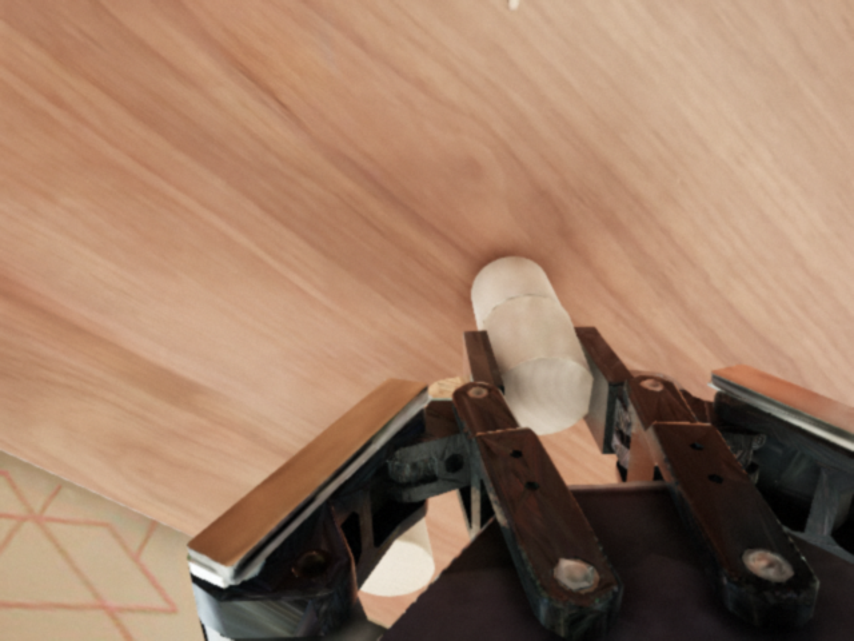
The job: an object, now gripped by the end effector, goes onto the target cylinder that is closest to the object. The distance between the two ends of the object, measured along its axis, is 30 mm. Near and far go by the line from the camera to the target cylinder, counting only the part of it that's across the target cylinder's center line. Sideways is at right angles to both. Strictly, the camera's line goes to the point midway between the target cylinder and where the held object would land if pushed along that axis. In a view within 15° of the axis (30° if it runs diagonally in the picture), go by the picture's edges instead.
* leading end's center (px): (525, 333)
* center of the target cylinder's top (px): (524, 333)
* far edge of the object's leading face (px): (537, 366)
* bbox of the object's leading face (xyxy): [480, 295, 571, 368]
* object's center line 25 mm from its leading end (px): (540, 385)
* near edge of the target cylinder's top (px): (511, 296)
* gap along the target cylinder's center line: 4.3 mm
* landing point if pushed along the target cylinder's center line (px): (523, 326)
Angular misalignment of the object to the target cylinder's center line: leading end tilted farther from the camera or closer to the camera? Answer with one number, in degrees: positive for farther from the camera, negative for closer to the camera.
-3
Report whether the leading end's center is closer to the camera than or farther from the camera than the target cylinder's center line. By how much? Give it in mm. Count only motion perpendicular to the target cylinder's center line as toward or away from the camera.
closer, 2.6 mm
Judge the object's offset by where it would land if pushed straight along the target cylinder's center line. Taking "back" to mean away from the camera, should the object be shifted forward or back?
back
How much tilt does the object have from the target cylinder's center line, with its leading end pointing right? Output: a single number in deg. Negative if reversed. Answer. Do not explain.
2
